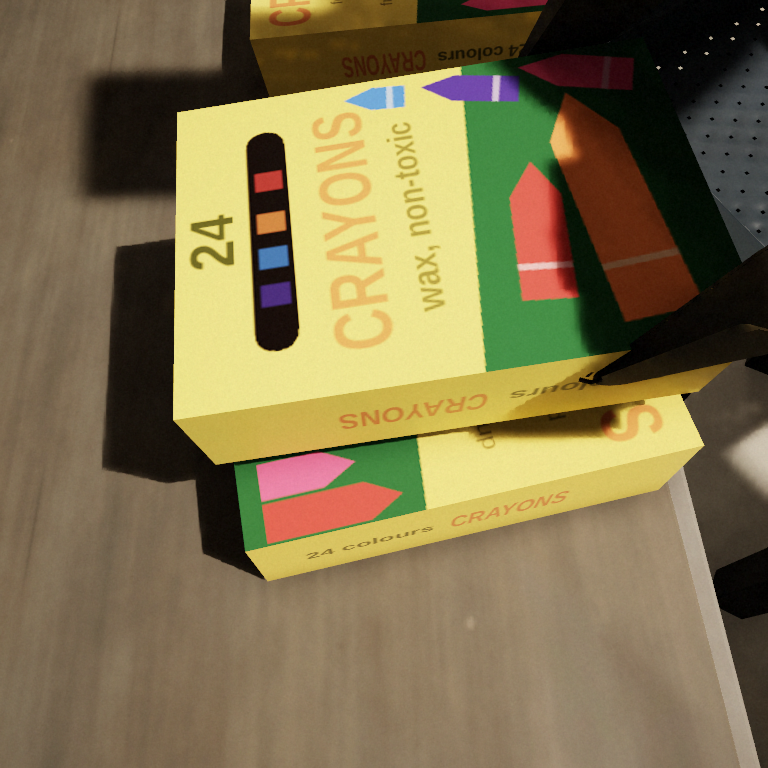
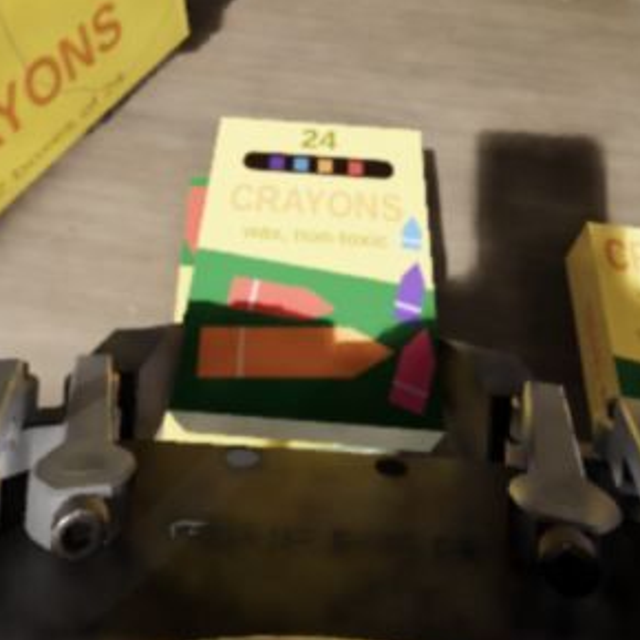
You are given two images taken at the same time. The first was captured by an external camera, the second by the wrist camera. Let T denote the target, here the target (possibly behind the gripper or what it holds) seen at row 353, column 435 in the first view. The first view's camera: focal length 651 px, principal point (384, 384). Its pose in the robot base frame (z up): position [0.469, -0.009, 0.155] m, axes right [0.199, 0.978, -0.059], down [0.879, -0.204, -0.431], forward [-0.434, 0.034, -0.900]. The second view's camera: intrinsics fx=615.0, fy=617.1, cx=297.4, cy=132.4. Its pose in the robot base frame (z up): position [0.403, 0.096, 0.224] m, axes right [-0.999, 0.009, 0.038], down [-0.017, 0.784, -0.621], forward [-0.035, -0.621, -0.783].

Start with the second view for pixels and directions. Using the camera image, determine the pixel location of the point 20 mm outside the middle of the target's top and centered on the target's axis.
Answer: (278, 266)
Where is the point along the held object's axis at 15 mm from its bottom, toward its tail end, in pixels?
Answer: (316, 262)
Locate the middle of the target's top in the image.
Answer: (278, 293)
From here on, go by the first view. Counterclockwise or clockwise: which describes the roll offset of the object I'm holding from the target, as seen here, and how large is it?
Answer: Clockwise, 5°.
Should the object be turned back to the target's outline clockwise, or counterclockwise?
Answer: counterclockwise
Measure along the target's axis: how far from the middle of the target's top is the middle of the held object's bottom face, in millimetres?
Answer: 10.1 mm
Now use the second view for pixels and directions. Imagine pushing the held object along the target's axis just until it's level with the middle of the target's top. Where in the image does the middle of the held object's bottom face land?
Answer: (312, 296)
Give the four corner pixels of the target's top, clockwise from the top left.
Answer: (188, 176), (365, 176), (395, 446), (159, 450)
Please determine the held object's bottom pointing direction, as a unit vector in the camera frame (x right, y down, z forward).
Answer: [-0.03, 0.64, 0.77]
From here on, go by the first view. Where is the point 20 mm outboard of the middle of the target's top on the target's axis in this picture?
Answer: (436, 304)
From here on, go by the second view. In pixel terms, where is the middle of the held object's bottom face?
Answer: (314, 284)
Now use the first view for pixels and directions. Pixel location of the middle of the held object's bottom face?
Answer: (428, 283)
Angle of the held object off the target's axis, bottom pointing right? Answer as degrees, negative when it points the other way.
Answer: 1
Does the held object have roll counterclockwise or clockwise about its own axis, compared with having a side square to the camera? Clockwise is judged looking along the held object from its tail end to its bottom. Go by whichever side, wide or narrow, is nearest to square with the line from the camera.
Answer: counterclockwise
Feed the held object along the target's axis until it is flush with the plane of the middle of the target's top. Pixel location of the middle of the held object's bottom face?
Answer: (428, 308)
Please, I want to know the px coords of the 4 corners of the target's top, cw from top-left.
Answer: (209, 274), (588, 194), (705, 447), (242, 554)
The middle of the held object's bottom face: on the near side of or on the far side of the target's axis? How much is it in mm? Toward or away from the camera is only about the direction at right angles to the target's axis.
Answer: 11.7 mm to the far side
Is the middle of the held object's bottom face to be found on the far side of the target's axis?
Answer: yes
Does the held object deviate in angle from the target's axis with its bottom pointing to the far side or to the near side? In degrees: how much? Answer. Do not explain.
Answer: 1 deg to the far side
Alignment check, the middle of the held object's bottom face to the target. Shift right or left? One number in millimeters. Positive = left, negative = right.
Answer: -1.7
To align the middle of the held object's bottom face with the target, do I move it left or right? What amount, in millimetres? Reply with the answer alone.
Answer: 1.7 mm right
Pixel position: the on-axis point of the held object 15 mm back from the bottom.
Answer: (427, 241)
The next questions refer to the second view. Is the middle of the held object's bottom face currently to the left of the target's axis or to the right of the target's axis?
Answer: right
